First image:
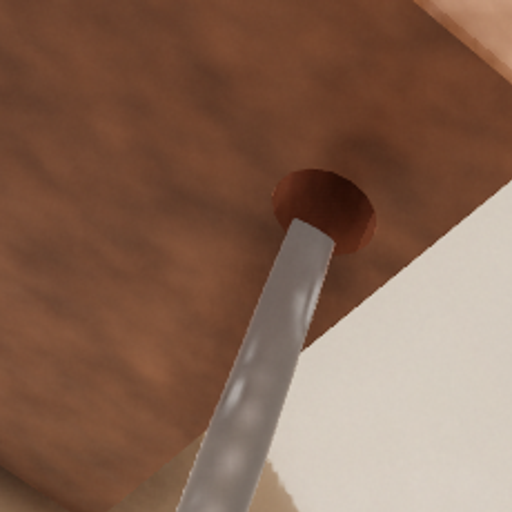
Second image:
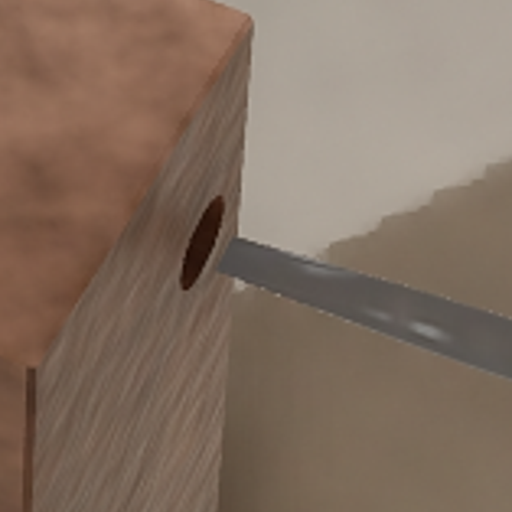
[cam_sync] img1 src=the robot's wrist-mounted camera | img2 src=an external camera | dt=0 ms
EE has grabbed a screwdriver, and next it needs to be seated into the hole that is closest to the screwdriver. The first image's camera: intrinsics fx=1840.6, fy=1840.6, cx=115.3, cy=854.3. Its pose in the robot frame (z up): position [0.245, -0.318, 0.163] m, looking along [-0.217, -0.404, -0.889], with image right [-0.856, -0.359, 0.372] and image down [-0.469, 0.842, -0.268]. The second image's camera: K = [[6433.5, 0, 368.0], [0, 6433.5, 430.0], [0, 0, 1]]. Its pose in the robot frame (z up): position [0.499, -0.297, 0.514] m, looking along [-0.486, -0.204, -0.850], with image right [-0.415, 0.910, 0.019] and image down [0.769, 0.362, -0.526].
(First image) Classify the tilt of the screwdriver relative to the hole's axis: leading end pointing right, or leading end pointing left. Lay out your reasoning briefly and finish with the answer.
Leading end at [314, 231]
20 mm back along its center line: [244, 422]
If it were straight, that would be at [231, 415]
The difference has a component of 14.2 px right
At about 13.06 px/mm, that's 14.2 / 13.06 = 1.1 mm
Its rear end leans asin(1.1 / 20) = 3° that way, so its leading end points left
Answer: left
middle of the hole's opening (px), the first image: [324, 212]
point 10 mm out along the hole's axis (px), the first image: [284, 301]
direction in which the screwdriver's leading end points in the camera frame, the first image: [0.31, -0.87, 0.39]
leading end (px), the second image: [224, 253]
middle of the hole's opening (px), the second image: [202, 243]
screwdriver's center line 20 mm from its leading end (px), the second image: [441, 326]
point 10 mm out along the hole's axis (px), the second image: [307, 284]
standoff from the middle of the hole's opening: 2.2 mm
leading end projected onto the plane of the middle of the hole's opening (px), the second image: [201, 244]
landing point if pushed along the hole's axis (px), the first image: [322, 212]
